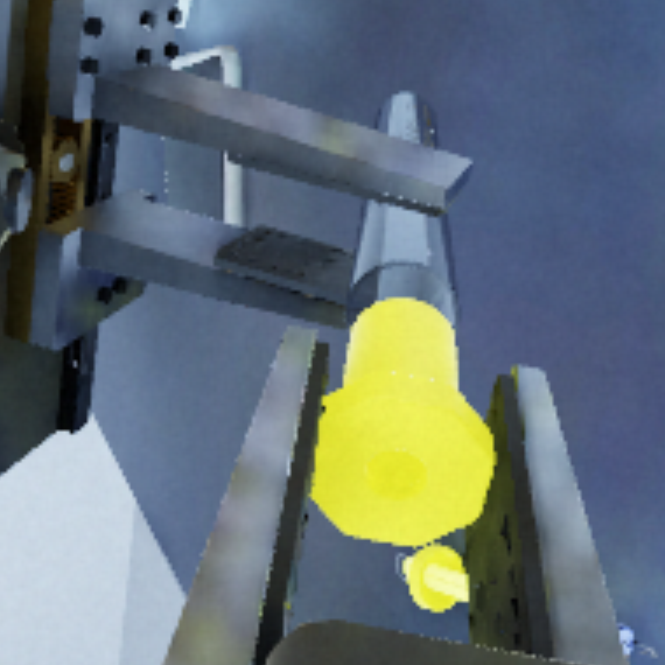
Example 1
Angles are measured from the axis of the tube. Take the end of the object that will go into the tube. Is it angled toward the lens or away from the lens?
Toward the lens
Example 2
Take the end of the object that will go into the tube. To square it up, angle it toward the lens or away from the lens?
Away from the lens
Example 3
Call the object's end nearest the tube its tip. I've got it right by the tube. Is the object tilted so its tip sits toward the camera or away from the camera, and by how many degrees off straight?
Tip toward the camera, 9°
